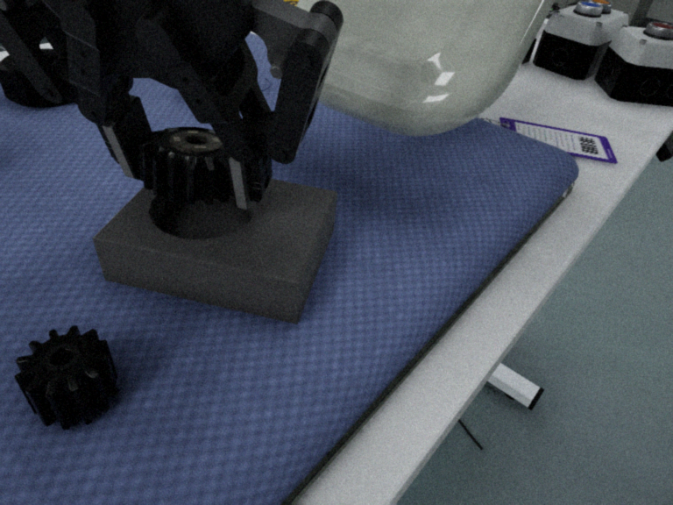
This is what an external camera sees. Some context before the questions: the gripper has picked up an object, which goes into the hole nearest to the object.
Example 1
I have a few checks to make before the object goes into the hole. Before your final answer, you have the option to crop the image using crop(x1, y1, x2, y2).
crop(80, 80, 310, 310)
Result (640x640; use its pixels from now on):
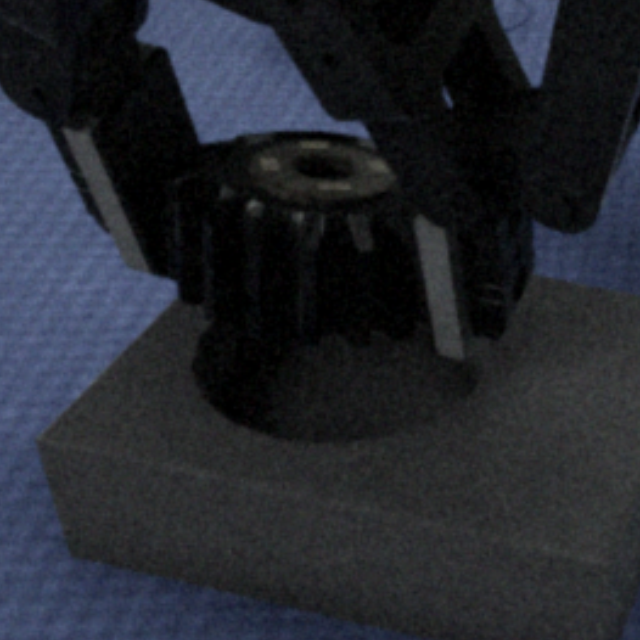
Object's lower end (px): (321, 282)
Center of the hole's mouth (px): (343, 352)
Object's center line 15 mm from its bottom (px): (323, 206)
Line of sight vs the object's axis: 64 degrees
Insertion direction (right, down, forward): [-0.08, 0.76, 0.65]
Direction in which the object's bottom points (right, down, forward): [-0.18, 0.83, 0.54]
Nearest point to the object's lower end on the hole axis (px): (338, 305)
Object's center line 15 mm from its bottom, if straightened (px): (312, 210)
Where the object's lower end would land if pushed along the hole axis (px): (327, 329)
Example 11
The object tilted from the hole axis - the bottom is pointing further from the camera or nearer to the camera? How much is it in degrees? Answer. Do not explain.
6 degrees nearer
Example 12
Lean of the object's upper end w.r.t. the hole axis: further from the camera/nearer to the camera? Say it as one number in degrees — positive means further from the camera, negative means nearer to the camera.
6
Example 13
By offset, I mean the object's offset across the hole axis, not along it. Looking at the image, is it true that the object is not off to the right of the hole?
Yes
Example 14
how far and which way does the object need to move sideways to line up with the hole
2.5 mm right
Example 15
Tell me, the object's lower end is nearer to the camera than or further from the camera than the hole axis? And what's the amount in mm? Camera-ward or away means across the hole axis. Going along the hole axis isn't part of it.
7.9 mm further
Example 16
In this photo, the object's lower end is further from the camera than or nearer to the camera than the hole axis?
Further
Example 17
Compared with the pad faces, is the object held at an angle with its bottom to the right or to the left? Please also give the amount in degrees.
0 degrees
